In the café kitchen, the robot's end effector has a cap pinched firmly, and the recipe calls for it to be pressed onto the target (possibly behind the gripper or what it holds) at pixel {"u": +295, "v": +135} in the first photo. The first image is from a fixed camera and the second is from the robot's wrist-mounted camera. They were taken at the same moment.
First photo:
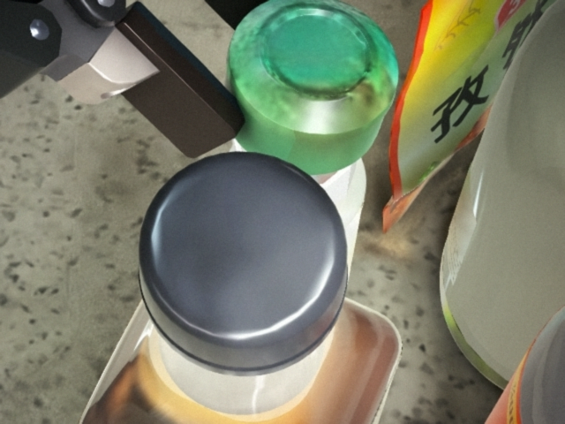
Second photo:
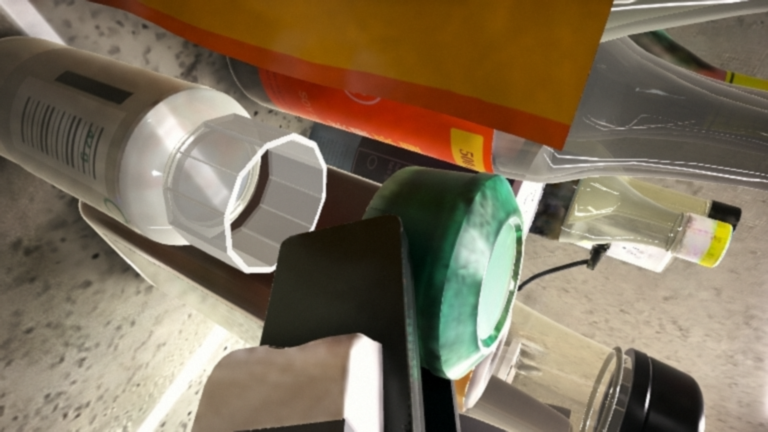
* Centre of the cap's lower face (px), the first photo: (301, 108)
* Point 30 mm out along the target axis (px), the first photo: (299, 81)
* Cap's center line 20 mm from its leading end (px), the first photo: (315, 59)
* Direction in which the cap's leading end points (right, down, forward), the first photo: [-0.16, 0.50, 0.85]
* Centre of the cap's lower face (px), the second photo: (398, 256)
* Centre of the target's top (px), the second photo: (281, 206)
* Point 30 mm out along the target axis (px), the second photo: (395, 254)
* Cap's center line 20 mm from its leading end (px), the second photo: (488, 278)
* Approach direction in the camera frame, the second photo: [-0.85, -0.33, 0.41]
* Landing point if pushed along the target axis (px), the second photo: (296, 213)
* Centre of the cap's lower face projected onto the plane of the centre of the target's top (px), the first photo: (297, 157)

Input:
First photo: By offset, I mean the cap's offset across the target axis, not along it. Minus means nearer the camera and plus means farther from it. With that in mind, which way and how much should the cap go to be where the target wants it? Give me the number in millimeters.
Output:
+6.4 mm

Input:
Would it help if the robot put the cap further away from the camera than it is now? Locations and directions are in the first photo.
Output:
Yes

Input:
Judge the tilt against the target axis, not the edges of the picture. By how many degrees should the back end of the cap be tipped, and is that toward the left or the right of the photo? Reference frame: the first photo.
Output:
7°, toward the left.

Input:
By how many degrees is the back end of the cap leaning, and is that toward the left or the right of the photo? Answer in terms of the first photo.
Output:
7°, toward the right.

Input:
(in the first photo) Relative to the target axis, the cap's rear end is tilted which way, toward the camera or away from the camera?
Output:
Away

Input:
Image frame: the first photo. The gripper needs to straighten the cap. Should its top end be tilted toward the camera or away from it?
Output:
toward

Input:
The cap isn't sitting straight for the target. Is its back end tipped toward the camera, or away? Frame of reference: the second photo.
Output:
Toward

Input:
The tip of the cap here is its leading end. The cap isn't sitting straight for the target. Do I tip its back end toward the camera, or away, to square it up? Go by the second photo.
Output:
Away
